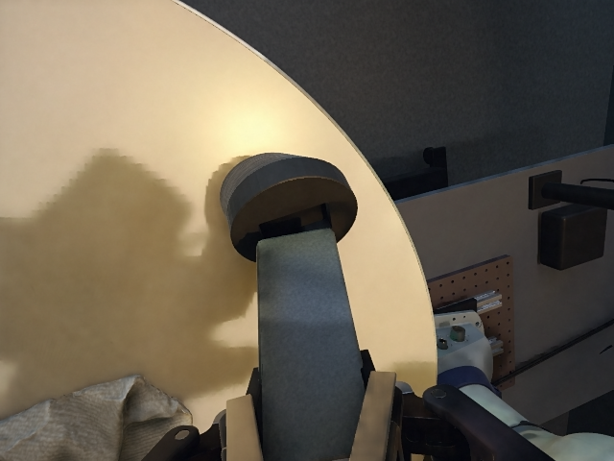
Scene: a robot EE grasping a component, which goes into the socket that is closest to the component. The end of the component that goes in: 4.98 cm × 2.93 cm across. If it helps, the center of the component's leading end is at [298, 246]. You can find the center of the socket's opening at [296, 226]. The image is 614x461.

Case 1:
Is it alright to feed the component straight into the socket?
No. Tilt the component's tail end 9 deg to the right and 7 deg further from the camera, pivoting on its leading end. Move the component 4 mm to the right and 8 mm further from the camera. Then push it straight in.

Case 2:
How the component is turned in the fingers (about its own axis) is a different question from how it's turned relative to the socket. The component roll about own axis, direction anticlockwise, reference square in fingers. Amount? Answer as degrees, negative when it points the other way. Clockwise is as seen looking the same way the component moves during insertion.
0

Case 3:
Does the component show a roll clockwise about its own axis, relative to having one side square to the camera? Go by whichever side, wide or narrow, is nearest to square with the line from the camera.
No
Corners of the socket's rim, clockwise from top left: [256, 224], [328, 201], [332, 228], [267, 249]
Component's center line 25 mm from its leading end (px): [301, 277]
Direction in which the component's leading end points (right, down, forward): [-0.11, -0.72, 0.69]

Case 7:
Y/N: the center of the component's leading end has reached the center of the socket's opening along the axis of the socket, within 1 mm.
No
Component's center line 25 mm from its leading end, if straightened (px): [308, 277]
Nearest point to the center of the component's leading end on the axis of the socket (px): [305, 251]
